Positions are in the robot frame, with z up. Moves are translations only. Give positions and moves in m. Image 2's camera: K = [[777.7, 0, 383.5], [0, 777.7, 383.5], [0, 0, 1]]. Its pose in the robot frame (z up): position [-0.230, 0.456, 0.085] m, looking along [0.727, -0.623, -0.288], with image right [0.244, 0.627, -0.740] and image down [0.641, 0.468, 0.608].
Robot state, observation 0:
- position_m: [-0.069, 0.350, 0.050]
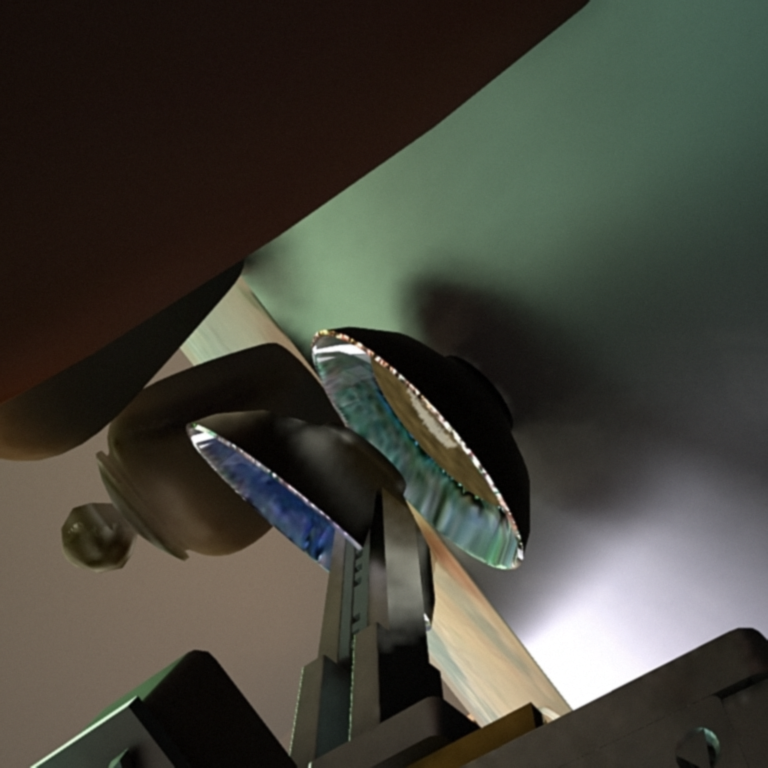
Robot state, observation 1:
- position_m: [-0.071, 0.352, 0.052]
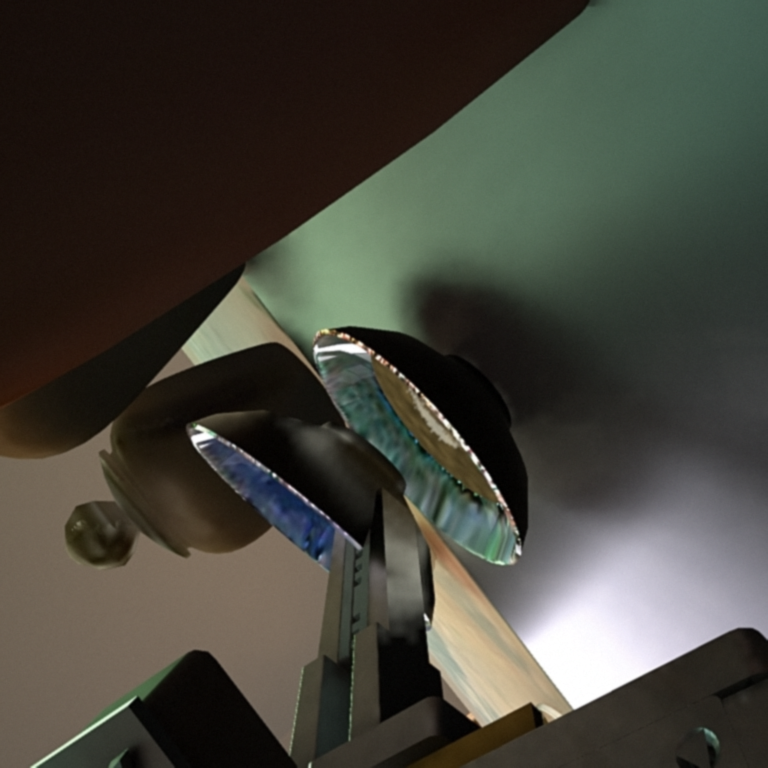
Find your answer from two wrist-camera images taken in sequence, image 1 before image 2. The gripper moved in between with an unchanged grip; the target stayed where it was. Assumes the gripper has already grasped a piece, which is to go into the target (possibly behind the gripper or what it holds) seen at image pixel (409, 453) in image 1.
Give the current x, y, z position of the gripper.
[-0.071, 0.352, 0.052]

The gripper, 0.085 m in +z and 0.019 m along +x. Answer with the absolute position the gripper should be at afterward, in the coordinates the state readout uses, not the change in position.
[-0.052, 0.352, 0.137]

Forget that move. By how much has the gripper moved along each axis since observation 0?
[-0.002, 0.002, 0.002]
